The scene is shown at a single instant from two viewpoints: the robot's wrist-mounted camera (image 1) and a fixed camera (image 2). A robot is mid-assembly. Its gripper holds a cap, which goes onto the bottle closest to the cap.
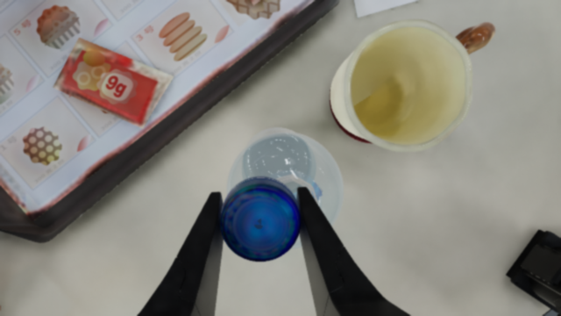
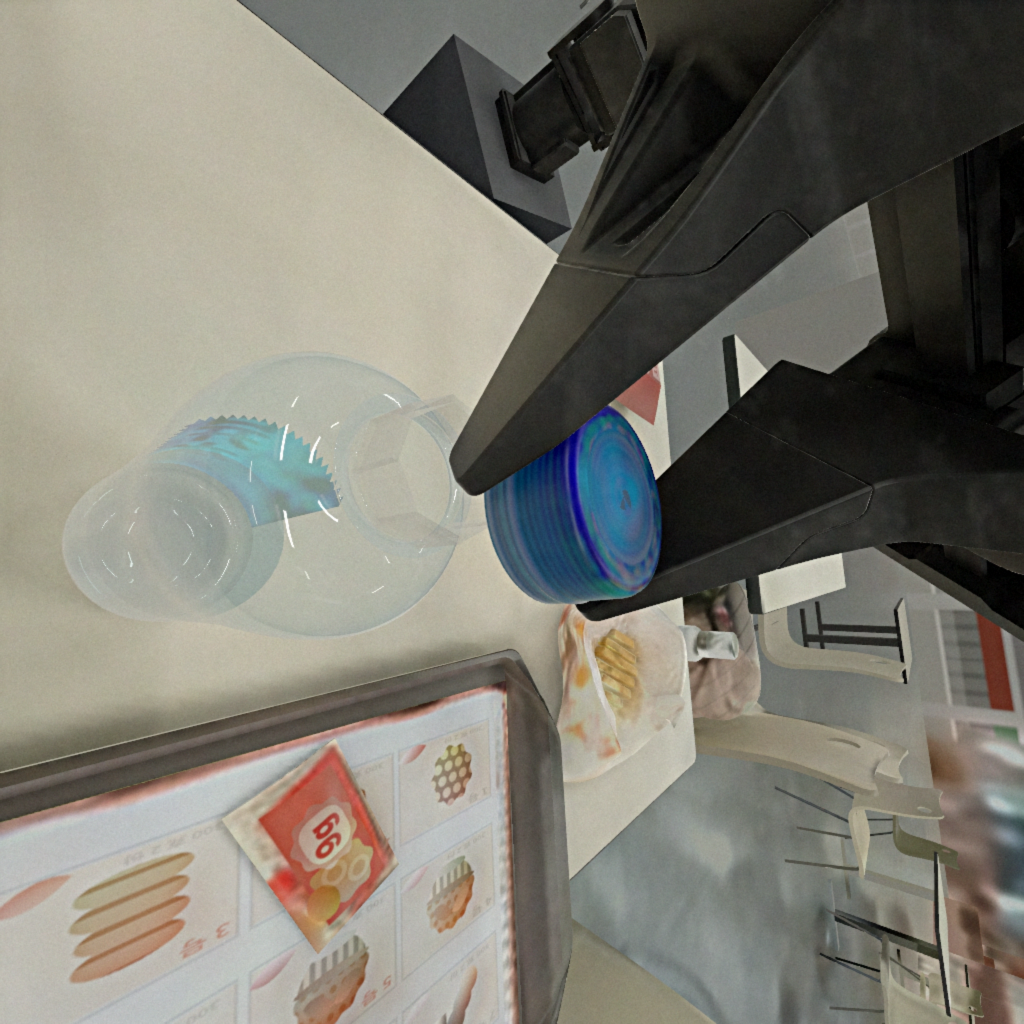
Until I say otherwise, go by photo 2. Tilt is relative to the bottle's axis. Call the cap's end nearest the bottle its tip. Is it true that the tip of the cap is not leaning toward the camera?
No
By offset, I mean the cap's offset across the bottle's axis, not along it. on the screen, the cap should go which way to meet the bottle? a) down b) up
b
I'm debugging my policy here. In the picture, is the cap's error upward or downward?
Downward
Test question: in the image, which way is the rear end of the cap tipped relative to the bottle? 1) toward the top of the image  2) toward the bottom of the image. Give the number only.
1
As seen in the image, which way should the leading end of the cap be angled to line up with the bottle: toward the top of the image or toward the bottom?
top
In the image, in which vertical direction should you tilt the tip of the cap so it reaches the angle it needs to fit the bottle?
Up
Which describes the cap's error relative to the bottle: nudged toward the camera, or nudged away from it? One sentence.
It's nudged away from the camera.
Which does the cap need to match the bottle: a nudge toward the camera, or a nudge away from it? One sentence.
It needs a nudge toward the camera.
